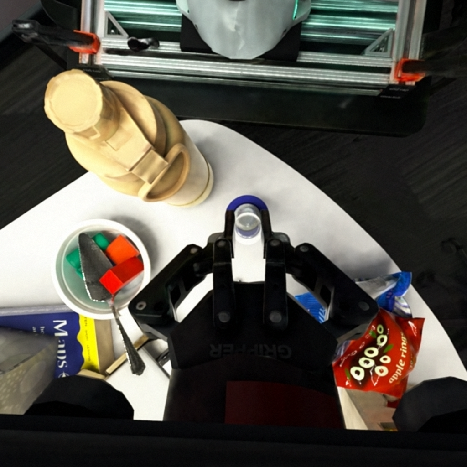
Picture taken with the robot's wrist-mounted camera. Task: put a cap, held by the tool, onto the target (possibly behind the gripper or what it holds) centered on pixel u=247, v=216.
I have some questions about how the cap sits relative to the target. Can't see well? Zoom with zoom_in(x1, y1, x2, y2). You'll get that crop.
zoom_in(200, 160, 300, 260)
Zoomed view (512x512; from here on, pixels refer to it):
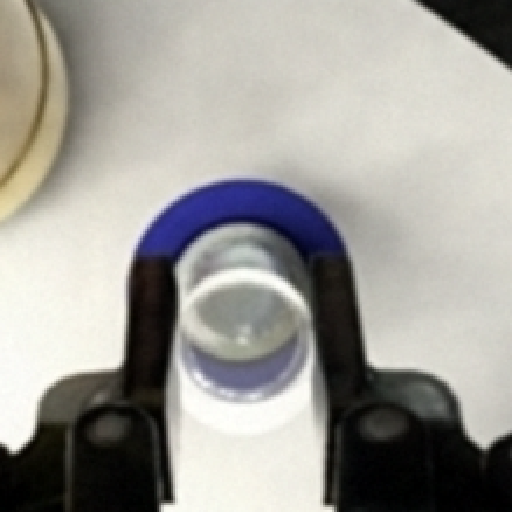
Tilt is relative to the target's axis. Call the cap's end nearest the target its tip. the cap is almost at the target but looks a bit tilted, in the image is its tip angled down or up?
its tip is angled down.
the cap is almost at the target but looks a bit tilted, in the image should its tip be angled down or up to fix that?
its tip should be angled up.
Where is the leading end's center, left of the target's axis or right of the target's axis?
Right
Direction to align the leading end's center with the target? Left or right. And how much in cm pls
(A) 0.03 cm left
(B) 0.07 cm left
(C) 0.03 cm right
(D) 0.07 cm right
B
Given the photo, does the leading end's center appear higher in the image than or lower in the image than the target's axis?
Lower
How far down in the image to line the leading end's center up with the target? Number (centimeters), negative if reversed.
-1.16
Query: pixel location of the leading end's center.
(244, 357)
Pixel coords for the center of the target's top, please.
(240, 291)
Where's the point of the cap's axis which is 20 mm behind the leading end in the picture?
(243, 344)
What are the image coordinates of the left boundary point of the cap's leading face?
(166, 357)
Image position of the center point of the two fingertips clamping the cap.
(243, 298)
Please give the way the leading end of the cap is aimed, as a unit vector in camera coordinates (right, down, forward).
[0.06, 0.09, 0.99]
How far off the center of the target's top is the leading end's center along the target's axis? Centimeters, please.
Unclear when looking along the axis: probably 0.00 to 0.90 cm. A look from the side would settle it.
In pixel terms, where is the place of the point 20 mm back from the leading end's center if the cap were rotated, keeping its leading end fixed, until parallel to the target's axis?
(245, 362)
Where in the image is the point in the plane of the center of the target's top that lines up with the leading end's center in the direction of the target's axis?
(244, 356)
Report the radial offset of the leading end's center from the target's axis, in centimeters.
1.16 cm
